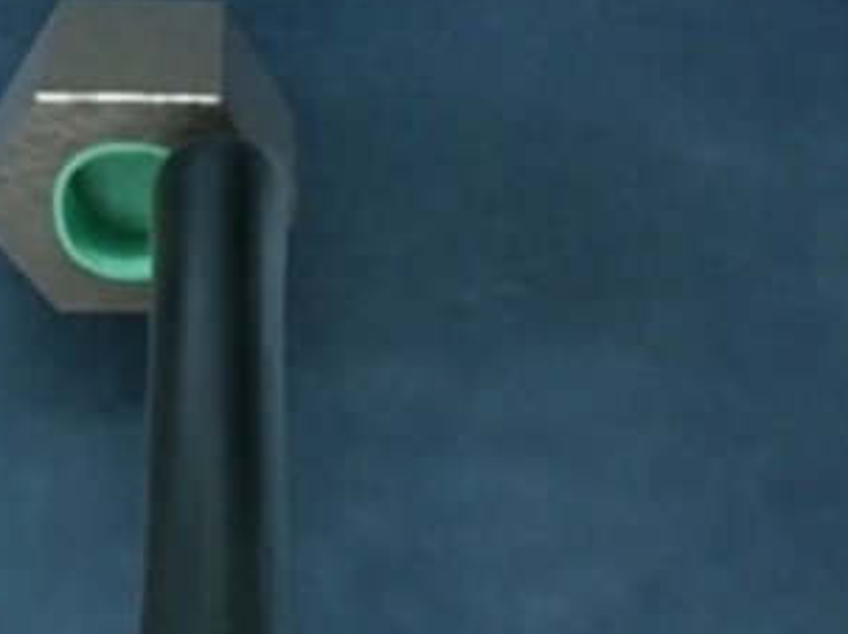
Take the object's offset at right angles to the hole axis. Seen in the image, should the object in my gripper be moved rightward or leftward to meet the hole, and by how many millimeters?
Leftward, 13.2 mm
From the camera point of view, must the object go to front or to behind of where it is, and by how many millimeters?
To behind, 10.1 mm
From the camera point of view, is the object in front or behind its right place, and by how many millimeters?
In front, 10.1 mm
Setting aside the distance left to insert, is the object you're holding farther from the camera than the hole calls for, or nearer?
Nearer
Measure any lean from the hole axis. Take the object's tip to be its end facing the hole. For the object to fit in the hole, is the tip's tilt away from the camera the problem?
No
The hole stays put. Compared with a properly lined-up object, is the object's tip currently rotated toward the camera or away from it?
The tip is rotated 2° toward the camera.
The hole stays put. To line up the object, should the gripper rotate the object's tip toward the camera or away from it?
Rotate the tip 2° away from the camera.
